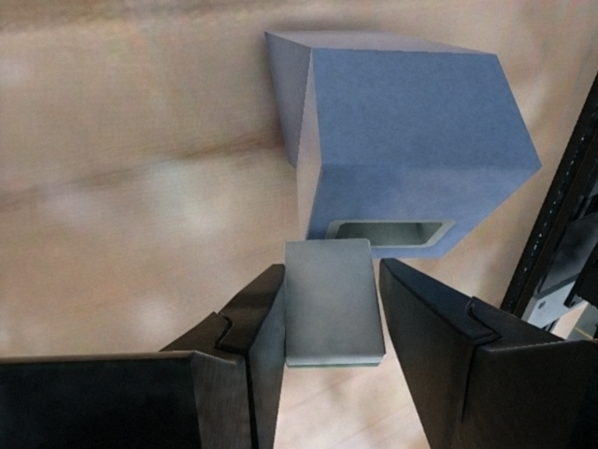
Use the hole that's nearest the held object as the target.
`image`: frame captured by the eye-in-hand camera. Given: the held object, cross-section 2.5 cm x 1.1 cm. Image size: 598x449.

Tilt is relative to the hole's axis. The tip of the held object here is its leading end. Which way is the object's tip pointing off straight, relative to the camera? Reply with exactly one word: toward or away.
away
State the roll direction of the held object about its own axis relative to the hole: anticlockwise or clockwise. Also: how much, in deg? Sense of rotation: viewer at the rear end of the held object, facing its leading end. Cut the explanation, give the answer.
Anticlockwise, 5°
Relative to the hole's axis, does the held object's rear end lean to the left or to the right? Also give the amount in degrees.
0°
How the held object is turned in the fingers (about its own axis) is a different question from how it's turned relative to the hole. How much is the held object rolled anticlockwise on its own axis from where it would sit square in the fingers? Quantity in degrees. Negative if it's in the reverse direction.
0
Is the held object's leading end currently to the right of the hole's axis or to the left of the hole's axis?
Left
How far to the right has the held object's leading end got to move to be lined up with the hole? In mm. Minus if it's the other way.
+18
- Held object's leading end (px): (326, 247)
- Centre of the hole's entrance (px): (385, 234)
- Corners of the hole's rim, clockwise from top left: (341, 222), (445, 222), (424, 245), (332, 246)
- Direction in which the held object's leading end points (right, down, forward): [-0.02, -0.83, 0.56]
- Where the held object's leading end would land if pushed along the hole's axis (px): (325, 239)
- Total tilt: 8°
